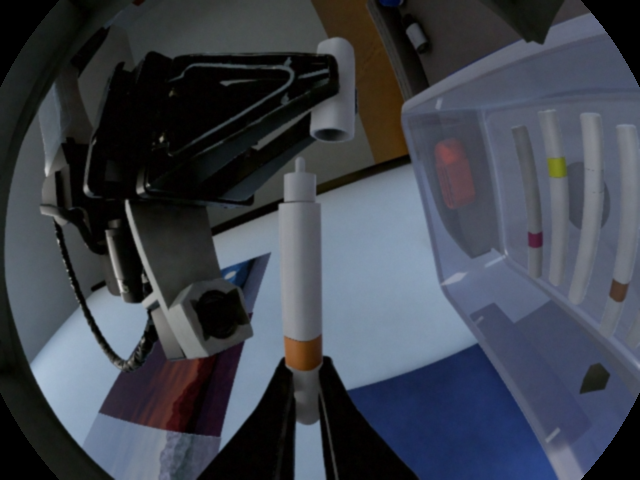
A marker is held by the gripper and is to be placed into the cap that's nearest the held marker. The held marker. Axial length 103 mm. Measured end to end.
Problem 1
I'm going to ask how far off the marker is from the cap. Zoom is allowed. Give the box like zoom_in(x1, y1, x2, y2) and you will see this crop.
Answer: zoom_in(220, 100, 420, 300)
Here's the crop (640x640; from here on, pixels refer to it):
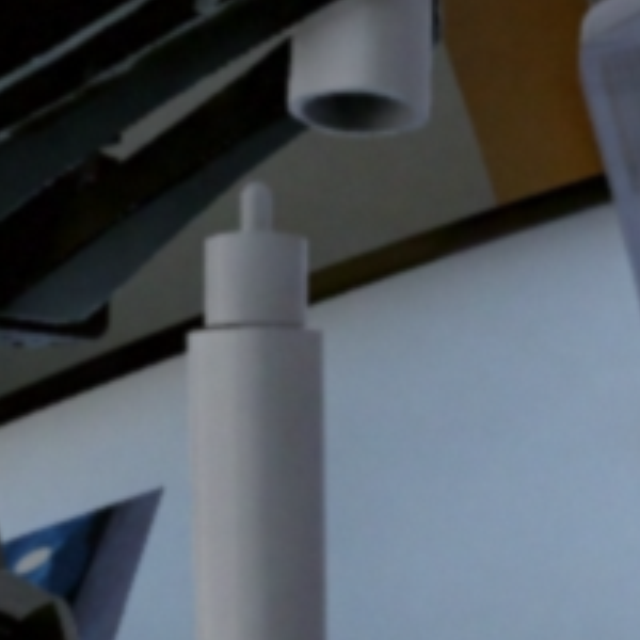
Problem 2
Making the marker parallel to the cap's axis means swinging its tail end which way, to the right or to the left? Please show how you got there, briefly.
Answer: Leading end at (256,182)
30 mm back along its center line: (258,473)
If it were straight, that would be at (239,473)
The difference has a component of 19.4 px to the right
At about 9.8 px/mm, that's 19.4 / 9.8 = 2.0 mm
Its tail end leans asin(2.0 / 30) = 4° that way, so its leading end points to the left
Answer: left
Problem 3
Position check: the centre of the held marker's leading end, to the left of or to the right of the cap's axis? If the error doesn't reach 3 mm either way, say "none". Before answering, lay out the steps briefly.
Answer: Leading end at (256,182), cap at (358,113)
Gap along the axis ≈ 5.8 mm
Pushed straight in, it lands at (260,130)
Its miss has a component of 97.2 px to the left
Scale that way ≈ 9.96 px/mm
Offset = 97.2 / 9.96 = 9.8 mm
Answer: left
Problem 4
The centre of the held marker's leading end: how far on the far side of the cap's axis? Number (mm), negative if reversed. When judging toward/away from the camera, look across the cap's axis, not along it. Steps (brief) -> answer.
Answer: Leading end at (256,182), cap at (358,113)
Gap along the axis ≈ 5.8 mm
Pushed straight in, it lands at (260,130)
Its miss has a component of 22.8 px further from the camera
Scale that way ≈ 3.39 px/mm
Offset = 22.8 / 3.39 = 6.7 mm
Answer: 6.7
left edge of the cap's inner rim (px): (300,109)
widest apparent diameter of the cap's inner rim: 114 px
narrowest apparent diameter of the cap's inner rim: 40 px
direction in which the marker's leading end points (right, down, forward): [-0.01, -1.00, -0.08]
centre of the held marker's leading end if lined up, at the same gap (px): (355,169)
